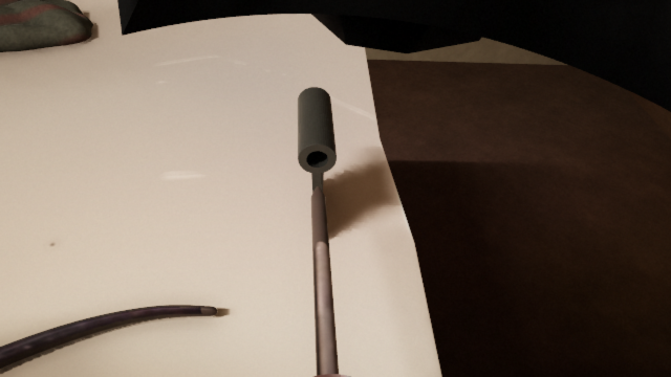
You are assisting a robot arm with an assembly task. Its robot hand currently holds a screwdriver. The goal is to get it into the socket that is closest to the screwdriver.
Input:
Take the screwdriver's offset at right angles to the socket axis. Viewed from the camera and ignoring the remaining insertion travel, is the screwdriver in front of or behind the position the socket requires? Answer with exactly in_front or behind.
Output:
behind

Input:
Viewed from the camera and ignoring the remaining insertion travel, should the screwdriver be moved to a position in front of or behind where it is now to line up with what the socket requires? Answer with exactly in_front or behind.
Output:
in_front

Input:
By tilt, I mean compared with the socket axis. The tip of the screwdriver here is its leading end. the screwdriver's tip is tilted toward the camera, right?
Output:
no

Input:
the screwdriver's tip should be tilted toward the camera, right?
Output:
yes

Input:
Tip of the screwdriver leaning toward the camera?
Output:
No
